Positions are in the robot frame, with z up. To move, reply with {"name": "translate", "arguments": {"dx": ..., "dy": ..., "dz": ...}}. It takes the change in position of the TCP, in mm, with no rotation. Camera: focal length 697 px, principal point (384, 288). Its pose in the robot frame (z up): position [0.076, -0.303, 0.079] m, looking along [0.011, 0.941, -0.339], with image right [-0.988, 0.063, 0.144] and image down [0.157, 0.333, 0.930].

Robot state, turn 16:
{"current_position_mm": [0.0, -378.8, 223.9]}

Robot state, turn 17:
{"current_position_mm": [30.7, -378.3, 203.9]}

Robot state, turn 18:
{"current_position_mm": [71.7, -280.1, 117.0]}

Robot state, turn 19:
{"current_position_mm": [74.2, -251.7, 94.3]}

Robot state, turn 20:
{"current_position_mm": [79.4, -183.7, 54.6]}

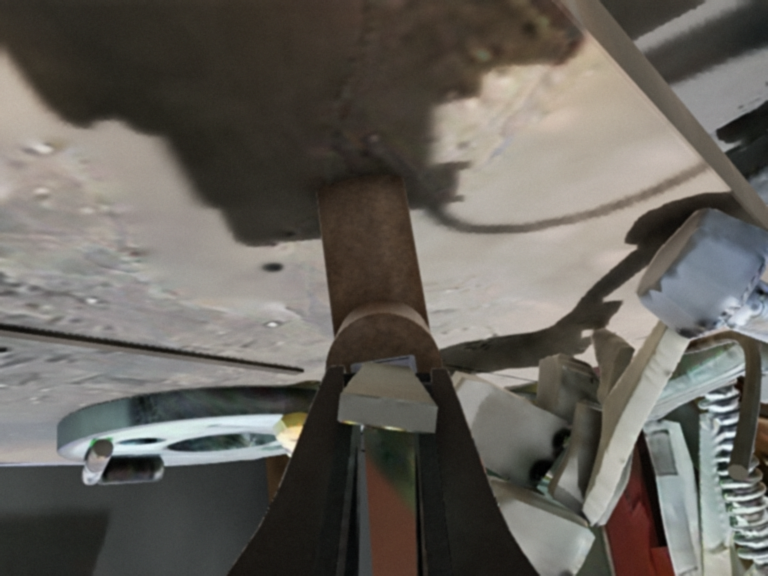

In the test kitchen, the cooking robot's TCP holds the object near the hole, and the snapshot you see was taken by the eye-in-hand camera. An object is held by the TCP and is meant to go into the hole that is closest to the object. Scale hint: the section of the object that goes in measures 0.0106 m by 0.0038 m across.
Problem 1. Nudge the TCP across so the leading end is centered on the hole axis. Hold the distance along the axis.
{"name": "translate", "arguments": {"dx": 0.5, "dy": 0.1, "dz": 0.2}}
